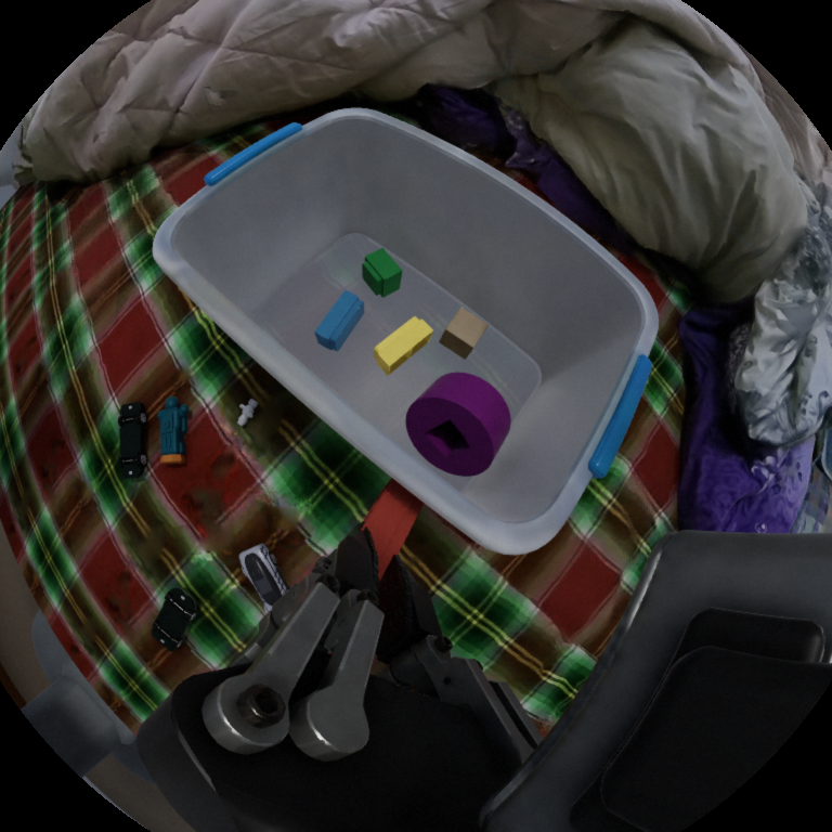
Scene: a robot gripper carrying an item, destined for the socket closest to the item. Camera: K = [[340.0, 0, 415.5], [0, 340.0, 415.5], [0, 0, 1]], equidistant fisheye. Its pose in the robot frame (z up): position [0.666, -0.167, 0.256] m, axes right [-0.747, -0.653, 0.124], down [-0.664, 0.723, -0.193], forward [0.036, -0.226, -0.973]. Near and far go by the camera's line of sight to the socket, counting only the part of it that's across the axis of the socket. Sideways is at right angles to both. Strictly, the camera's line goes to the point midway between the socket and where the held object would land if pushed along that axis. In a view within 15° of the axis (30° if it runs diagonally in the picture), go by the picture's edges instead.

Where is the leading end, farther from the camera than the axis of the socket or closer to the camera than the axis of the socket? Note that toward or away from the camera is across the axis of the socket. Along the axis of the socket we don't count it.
closer

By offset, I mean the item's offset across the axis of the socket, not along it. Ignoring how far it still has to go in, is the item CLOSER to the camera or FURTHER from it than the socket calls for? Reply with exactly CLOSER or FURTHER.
CLOSER

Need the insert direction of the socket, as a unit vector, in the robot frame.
[0.00, -0.89, -0.46]

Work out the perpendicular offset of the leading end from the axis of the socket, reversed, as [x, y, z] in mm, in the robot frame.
[-1.4, 3.6, -6.8]

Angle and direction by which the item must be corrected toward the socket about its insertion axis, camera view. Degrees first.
16.7° clockwise

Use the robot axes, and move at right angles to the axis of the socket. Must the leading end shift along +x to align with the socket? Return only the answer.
no

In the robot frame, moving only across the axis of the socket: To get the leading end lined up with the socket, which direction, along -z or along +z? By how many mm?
-z, 7 mm

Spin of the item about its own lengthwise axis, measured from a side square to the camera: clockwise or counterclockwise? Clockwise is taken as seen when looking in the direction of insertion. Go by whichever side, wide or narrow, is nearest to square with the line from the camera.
clockwise
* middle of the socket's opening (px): [447, 439]
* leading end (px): [404, 493]
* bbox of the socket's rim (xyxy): [424, 419, 471, 457]
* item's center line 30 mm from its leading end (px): [375, 543]
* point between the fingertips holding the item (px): [369, 538]
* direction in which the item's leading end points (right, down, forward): [0.40, -0.63, 0.66]
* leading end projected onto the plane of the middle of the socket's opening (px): [451, 432]
